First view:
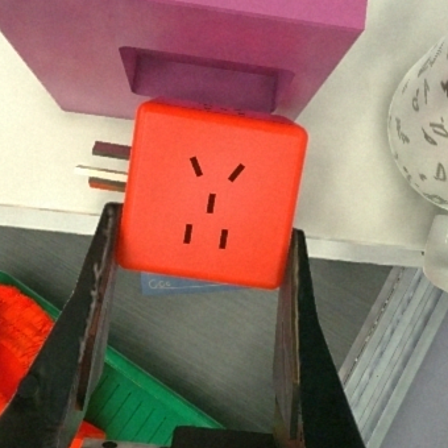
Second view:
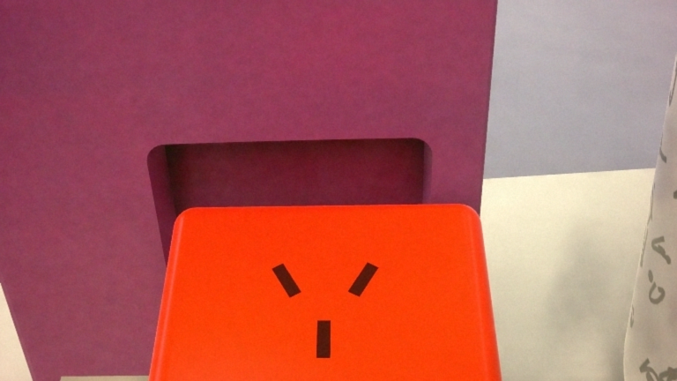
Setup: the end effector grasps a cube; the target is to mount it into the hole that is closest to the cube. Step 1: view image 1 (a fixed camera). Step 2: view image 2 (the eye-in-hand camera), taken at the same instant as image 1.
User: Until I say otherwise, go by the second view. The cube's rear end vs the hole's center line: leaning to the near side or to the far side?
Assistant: far side

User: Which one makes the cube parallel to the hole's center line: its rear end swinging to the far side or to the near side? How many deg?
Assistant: near side, 18°

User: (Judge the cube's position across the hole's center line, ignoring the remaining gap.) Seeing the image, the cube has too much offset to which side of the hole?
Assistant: The right

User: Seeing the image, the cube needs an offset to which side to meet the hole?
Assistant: The left
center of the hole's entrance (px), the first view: x=205, y=84
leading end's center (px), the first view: x=223, y=108
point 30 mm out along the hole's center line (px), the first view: x=195, y=159
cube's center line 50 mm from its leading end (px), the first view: x=204, y=232
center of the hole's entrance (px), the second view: x=296, y=254
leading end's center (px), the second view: x=331, y=279
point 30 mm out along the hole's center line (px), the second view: x=290, y=345
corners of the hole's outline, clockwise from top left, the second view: x=143, y=144, x=433, y=136, x=424, y=346, x=181, y=352
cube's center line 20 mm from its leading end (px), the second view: x=330, y=359
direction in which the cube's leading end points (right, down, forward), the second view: [0.01, -0.78, 0.63]
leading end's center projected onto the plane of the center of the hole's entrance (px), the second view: x=331, y=255
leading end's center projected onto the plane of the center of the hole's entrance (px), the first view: x=226, y=87

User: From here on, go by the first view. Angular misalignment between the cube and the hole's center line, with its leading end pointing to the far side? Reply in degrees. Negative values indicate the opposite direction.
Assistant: -18

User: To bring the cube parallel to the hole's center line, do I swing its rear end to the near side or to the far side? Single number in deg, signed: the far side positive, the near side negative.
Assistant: -18
